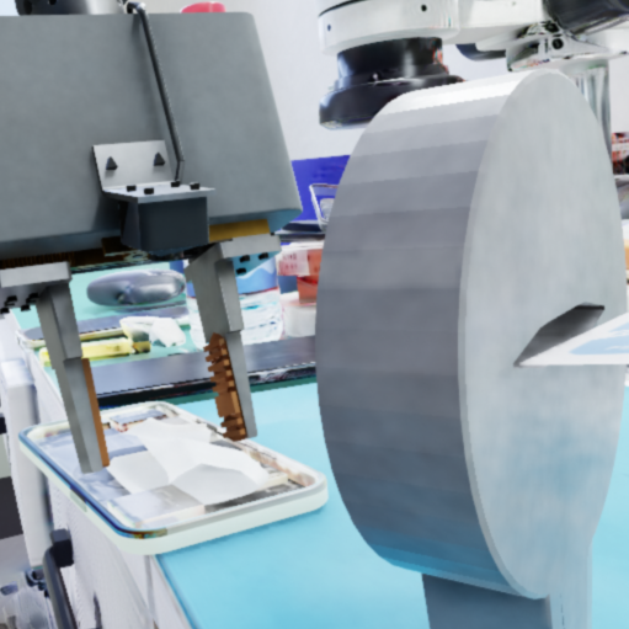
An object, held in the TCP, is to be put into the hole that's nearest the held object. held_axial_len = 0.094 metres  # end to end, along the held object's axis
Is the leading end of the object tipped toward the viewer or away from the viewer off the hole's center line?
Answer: away

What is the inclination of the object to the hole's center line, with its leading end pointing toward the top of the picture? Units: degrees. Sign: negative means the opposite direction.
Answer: -4

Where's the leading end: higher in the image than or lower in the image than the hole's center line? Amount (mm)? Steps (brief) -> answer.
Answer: Leading end at [586, 332], hole at [564, 333]
Gap along the axis ≈ 6.0 mm
Pushed straight in, it lands at [544, 331]
Its miss has a component of 1.1 px toward the top of the picture
Scale that way ≈ 6.16 px/mm
Offset = 1.1 / 6.16 = 0.2 mm
Final answer: 0.2 mm higher

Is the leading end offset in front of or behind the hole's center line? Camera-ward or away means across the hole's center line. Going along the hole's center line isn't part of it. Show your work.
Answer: Leading end at [586, 332], hole at [564, 333]
Gap along the axis ≈ 6.0 mm
Pushed straight in, it lands at [544, 331]
Its miss has a component of 20.1 px toward the viewer
Scale that way ≈ 1.92 px/mm
Offset = 20.1 / 1.92 = 10.5 mm
Final answer: in front

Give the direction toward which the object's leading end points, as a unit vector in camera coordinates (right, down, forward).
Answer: [-0.65, 0.06, 0.76]

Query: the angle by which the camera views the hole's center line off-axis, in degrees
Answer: 74
